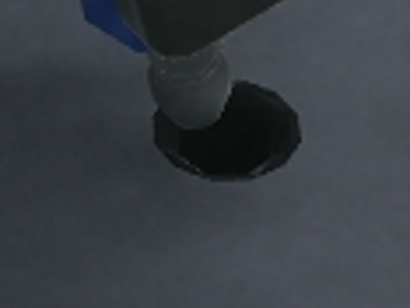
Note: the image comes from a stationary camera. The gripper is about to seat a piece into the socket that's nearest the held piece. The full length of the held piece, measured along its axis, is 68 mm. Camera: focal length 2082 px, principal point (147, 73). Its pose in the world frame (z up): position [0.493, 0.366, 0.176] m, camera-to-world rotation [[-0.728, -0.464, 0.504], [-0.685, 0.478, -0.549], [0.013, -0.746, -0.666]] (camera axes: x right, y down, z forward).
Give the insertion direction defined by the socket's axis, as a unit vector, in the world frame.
[0.00, 0.00, -1.00]
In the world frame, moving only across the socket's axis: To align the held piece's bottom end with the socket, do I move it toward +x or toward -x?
+x
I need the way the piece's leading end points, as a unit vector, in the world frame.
[-0.04, -0.19, -0.98]
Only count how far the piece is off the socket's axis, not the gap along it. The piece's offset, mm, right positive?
-3.0 mm
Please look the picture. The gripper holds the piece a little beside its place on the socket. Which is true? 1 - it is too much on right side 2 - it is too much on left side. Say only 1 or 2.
2
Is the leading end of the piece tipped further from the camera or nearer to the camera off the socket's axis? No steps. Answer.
further
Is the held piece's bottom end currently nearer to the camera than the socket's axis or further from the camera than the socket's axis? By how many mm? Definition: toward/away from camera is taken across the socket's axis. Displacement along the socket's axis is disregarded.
nearer, 4.9 mm
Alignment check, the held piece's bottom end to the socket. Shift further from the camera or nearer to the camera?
further
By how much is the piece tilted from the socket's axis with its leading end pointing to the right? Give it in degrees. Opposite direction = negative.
9
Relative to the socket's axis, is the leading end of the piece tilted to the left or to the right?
right
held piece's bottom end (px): (196, 111)
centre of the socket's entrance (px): (226, 128)
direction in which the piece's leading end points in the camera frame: [0.15, 0.65, 0.74]
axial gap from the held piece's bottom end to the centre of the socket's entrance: 6.7 mm
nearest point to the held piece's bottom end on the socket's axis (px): (228, 79)
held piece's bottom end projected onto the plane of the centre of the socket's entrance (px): (194, 161)
